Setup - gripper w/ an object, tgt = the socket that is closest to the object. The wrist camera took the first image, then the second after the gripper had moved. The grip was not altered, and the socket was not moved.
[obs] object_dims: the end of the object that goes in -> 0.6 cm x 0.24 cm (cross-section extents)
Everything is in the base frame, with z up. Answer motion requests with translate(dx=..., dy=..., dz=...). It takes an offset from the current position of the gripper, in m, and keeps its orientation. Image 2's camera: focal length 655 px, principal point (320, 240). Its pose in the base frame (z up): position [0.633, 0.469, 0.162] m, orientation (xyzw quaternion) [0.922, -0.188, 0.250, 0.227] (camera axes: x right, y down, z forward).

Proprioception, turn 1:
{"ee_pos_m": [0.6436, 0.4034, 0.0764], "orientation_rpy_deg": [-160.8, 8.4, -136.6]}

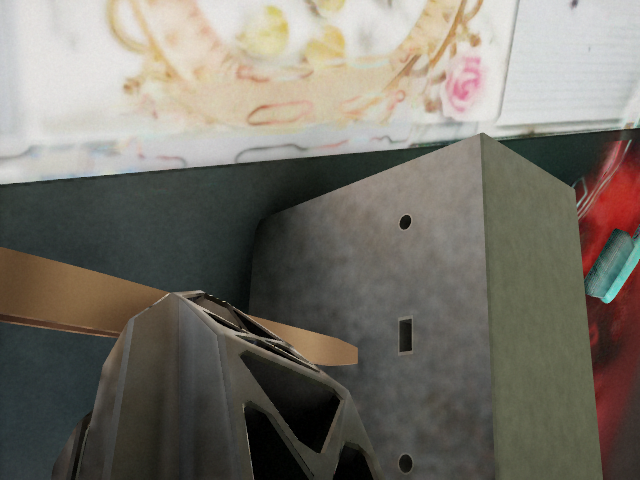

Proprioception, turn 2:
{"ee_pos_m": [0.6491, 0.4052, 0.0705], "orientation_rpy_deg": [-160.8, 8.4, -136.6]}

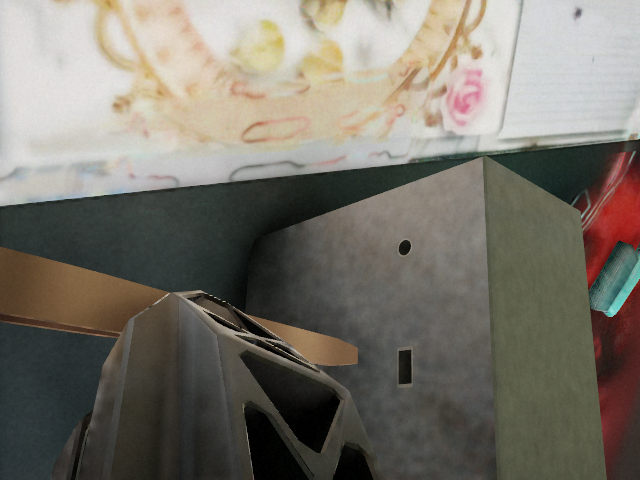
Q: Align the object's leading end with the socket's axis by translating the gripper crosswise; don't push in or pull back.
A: translate(dx=0.0007, dy=0.0007, dz=0.0027)

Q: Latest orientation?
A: [-160.8, 8.4, -136.6]

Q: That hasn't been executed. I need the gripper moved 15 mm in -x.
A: translate(dx=-0.0150, dy=0.0000, dz=0.0000)
